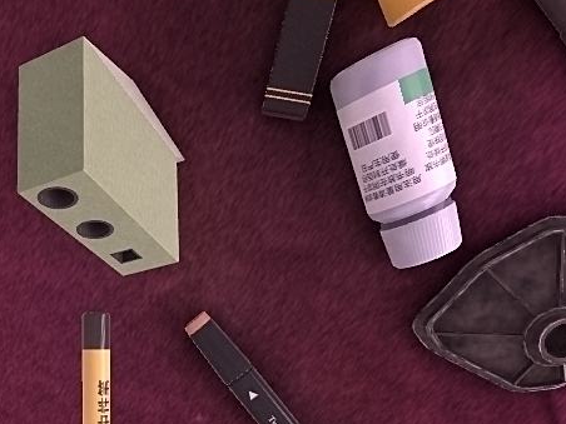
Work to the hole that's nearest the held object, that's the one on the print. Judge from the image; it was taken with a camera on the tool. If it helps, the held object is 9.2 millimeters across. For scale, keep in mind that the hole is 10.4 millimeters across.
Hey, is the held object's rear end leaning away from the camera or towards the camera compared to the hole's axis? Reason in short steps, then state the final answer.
If it were straight, the held object would be seen about 68° from end-on
It's seen about 87° from end-on
Its rear end leans 87 - 68 = 19° away from the camera, so its leading end points towards the camera
Final answer: away
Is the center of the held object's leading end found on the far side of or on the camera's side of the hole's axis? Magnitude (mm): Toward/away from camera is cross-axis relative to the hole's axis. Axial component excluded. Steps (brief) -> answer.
Leading end at [96, 312], hole at [95, 229]
Gap along the axis ≈ 31.9 mm
Pushed straight in, it lands at [95, 221]
Its miss has a component of 8.4 px towards the camera
Scale that way ≈ 1.49 px/mm
Offset = 8.4 / 1.49 = 5.6 mm
Final answer: camera's side, 5.6 mm
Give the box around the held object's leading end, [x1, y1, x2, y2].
[82, 311, 110, 313]
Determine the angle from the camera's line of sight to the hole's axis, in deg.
62°
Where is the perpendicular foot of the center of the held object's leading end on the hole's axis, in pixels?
[95, 318]
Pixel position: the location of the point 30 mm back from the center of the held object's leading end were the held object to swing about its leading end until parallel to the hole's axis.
[96, 401]
